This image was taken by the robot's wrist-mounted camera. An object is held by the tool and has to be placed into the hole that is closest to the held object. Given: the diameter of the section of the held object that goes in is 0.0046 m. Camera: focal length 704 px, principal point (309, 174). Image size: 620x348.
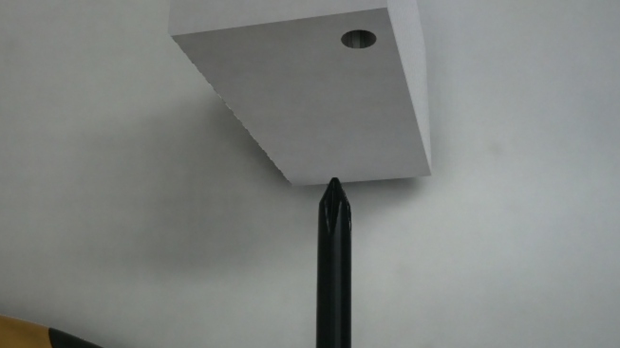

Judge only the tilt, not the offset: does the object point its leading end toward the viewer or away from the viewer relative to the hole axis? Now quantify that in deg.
3° toward
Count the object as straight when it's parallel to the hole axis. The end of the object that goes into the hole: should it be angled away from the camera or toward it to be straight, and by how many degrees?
Away from the camera, 3°
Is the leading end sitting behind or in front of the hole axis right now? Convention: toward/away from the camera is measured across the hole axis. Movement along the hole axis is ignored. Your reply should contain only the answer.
in front
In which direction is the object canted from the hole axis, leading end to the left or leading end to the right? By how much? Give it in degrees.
1° right
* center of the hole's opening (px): (358, 39)
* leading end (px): (335, 178)
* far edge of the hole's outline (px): (358, 48)
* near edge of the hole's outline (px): (358, 29)
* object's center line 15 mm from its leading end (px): (333, 287)
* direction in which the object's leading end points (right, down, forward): [0.02, -0.96, 0.30]
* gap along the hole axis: 23.2 mm
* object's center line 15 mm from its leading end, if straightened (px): (335, 286)
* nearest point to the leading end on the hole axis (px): (360, 183)
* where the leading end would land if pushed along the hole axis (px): (334, 32)
